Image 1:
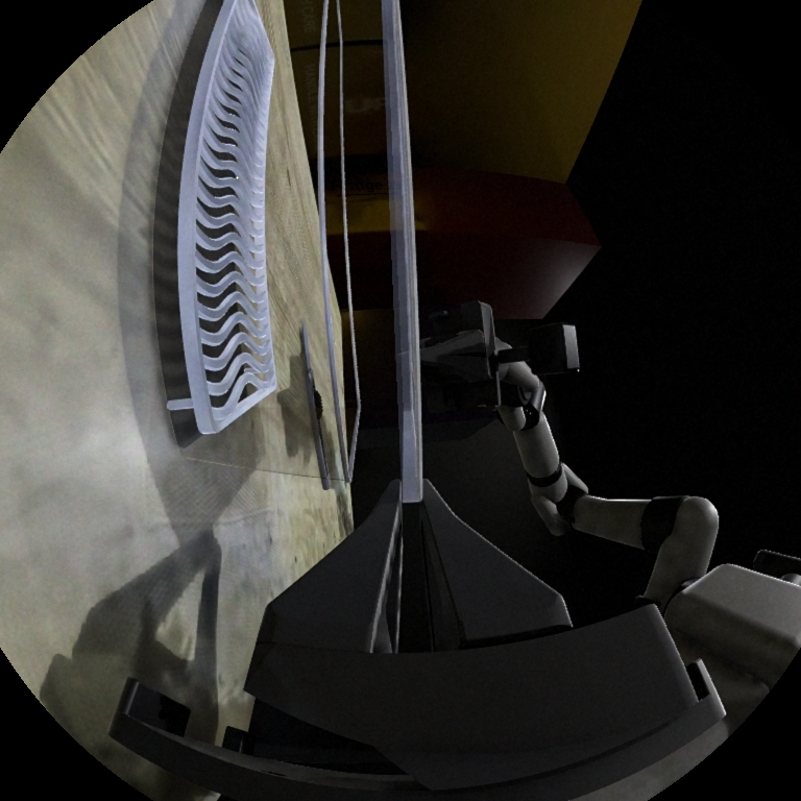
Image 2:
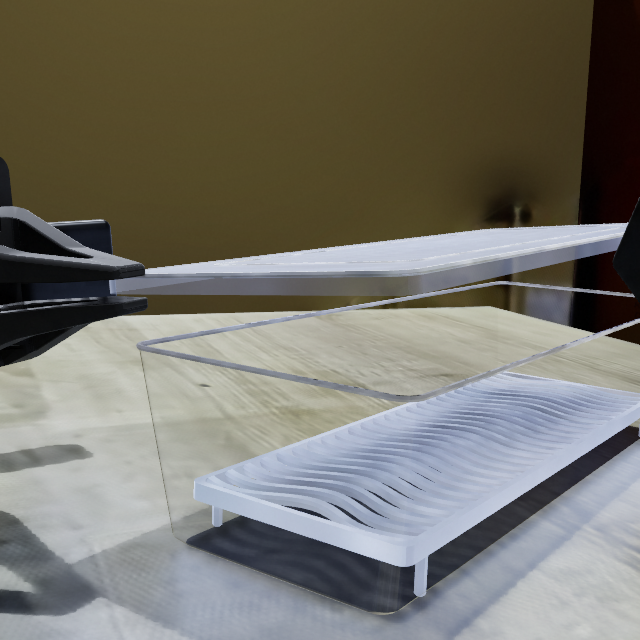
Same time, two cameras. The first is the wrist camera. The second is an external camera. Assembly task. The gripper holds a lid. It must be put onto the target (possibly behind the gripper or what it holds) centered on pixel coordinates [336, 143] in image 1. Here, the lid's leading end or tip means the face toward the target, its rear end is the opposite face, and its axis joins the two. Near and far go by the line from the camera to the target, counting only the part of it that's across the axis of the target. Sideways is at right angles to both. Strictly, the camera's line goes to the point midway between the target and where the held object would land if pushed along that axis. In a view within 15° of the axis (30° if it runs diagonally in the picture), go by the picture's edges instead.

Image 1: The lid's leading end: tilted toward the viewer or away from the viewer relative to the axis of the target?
Away
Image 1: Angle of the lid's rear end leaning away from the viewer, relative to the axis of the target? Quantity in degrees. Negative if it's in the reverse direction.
-5
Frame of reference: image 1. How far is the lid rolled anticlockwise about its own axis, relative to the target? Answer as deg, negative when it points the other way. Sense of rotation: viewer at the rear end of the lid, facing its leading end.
1
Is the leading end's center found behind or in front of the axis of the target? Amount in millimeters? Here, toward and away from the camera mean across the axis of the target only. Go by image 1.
In front, 4.2 mm
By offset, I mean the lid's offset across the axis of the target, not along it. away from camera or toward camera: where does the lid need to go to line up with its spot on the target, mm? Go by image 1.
away from camera, 4.2 mm
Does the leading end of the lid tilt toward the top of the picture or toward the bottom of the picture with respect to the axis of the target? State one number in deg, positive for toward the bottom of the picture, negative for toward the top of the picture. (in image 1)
2
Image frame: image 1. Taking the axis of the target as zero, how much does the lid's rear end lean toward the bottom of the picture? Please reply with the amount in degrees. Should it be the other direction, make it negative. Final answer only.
-2
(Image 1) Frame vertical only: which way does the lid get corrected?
Toward the bottom
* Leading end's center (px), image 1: [390, 137]
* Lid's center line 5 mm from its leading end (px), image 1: [401, 137]
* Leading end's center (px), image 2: [467, 256]
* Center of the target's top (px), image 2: [474, 317]
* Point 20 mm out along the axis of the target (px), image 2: [477, 268]
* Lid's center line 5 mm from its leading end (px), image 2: [467, 243]
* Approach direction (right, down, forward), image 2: [-0.03, 0.99, 0.16]
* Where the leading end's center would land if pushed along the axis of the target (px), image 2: [463, 316]
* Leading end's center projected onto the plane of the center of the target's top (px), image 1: [335, 141]
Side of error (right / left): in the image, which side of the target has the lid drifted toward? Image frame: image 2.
Left
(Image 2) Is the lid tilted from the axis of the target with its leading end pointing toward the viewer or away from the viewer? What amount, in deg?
Toward, 1°
